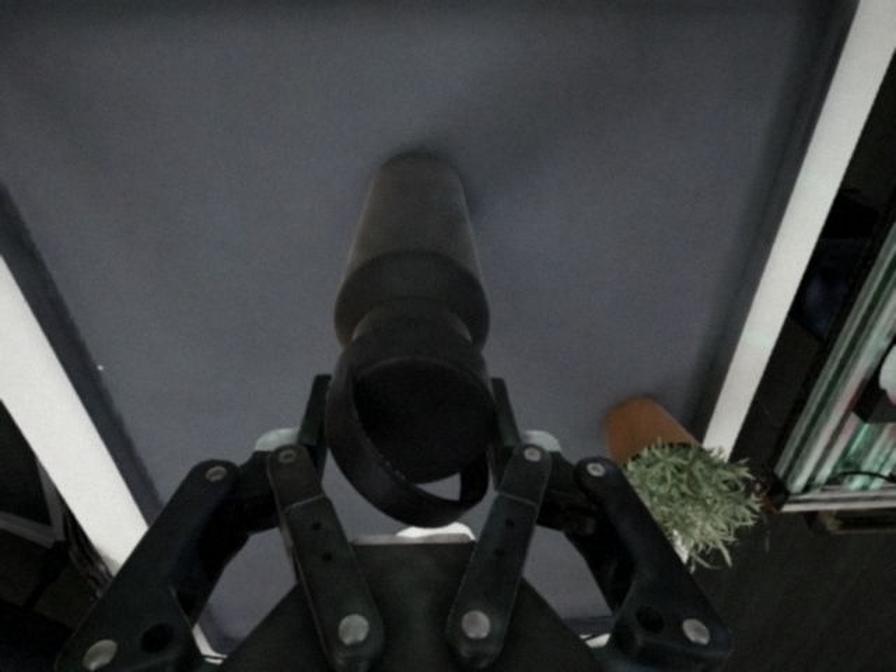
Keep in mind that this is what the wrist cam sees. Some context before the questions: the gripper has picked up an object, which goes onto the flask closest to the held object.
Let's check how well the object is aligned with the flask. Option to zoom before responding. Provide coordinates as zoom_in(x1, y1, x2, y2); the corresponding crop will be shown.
zoom_in(210, 190, 600, 580)
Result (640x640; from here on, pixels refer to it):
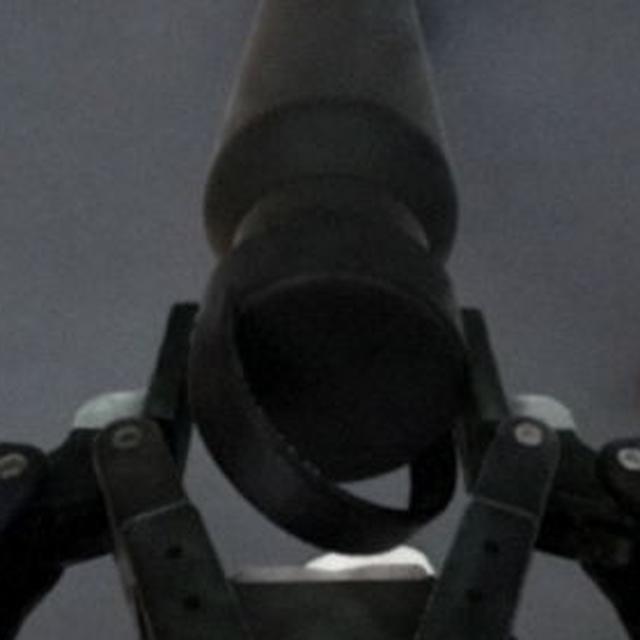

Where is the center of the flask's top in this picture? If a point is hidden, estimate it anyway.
(330, 299)

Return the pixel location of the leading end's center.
(330, 321)

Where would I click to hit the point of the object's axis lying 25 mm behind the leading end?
(330, 397)

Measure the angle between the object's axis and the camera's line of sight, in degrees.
39°

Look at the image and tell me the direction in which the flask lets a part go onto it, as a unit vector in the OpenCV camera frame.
[-0.05, -0.54, 0.84]

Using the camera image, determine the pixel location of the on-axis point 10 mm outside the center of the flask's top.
(329, 324)

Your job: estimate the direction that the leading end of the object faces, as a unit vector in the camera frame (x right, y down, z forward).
[-0.06, -0.54, 0.84]

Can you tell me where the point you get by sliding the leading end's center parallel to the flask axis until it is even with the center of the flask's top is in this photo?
(331, 288)

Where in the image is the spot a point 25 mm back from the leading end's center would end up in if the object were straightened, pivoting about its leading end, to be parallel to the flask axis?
(329, 396)

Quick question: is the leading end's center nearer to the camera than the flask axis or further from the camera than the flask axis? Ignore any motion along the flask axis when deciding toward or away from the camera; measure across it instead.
nearer

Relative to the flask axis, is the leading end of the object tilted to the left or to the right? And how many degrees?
left, 1°

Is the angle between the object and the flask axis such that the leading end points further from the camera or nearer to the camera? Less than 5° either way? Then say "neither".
neither

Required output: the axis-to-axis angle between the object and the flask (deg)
1°
